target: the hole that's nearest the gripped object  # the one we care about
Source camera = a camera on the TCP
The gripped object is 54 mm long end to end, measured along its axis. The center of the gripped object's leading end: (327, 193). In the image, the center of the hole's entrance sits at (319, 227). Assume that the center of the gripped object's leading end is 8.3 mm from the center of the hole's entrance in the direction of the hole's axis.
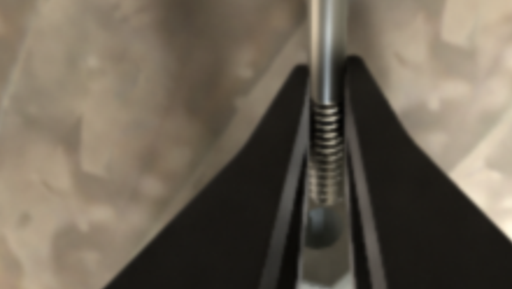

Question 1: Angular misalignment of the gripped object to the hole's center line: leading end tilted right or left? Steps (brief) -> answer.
Leading end at (327, 193)
30 mm back along its center line: (327, 66)
If it were straight, that would be at (313, 66)
The difference has a component of 13.3 px right
At about 4.89 px/mm, that's 13.3 / 4.89 = 2.7 mm
Its back end leans asin(2.7 / 30) = 5° that way, so its leading end points left
So: Left

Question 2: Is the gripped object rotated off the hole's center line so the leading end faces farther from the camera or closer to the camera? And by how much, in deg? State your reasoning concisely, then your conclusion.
If it were straight, the gripped object would be seen about 48° from end-on
It's seen about 48° from end-on
Its back end leans 48 - 48 = 0°
So: 0°
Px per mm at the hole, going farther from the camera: 3.8
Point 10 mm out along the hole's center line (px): (315, 187)
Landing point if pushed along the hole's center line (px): (330, 225)
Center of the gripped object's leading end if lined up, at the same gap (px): (315, 194)
